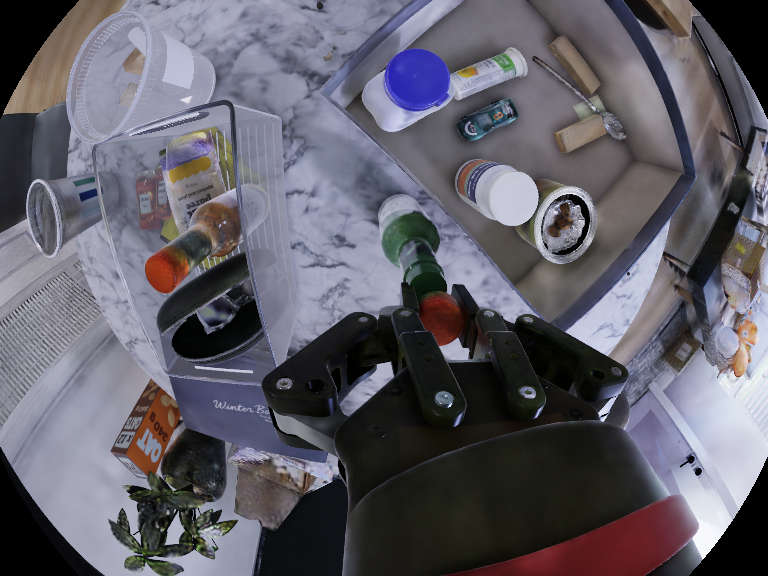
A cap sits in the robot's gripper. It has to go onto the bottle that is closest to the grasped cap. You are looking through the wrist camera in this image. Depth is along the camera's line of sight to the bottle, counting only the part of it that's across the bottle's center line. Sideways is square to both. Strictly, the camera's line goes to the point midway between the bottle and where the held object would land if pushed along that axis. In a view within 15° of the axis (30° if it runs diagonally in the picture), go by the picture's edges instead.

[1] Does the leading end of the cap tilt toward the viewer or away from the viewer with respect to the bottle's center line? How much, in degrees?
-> Away, 5°

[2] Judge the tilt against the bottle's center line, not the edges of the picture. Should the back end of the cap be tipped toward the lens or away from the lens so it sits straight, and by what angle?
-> Away from the lens, 5°

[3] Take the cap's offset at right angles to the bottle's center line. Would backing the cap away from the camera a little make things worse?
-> Yes

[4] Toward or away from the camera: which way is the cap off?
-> Away from the camera

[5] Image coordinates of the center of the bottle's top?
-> [428, 290]

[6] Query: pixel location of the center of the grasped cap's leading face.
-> [435, 312]

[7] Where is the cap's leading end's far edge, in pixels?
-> [441, 330]

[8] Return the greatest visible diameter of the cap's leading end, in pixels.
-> 47 px

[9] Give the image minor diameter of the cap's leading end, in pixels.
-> 40 px

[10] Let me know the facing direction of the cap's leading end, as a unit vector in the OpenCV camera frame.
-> [-0.01, -0.40, 0.92]

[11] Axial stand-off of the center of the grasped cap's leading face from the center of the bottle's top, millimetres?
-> 11 mm

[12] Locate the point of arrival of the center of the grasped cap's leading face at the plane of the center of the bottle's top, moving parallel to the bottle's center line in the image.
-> [432, 302]

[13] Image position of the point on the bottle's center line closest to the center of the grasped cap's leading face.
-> [431, 299]
